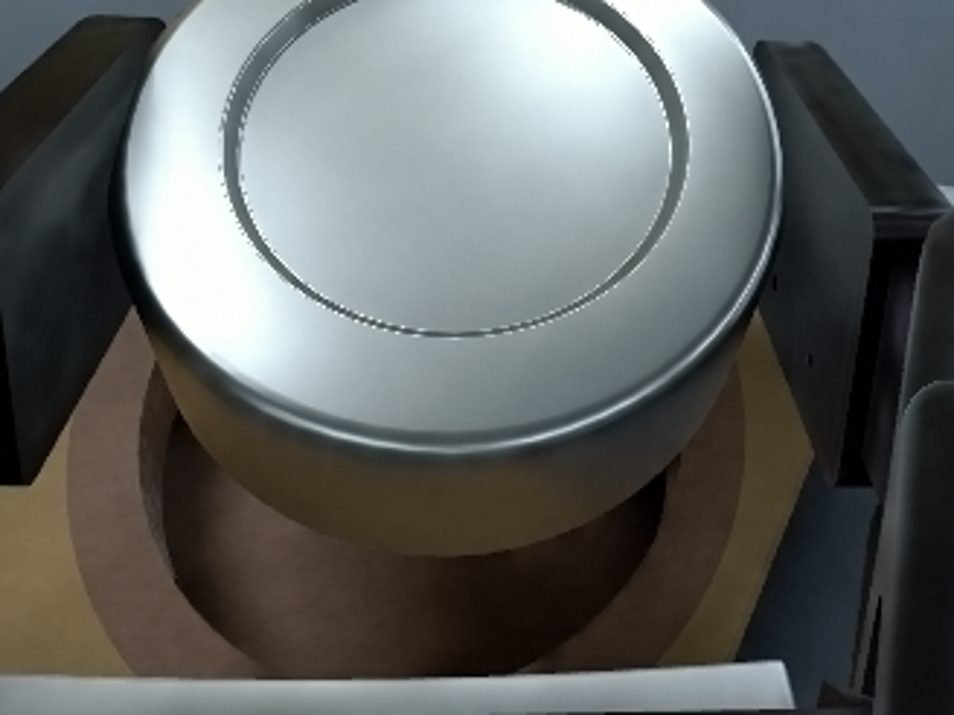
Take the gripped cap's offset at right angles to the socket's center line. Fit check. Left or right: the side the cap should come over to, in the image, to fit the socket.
Left
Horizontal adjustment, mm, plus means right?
-4.1 mm
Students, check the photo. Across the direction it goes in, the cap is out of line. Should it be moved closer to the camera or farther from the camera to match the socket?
Closer
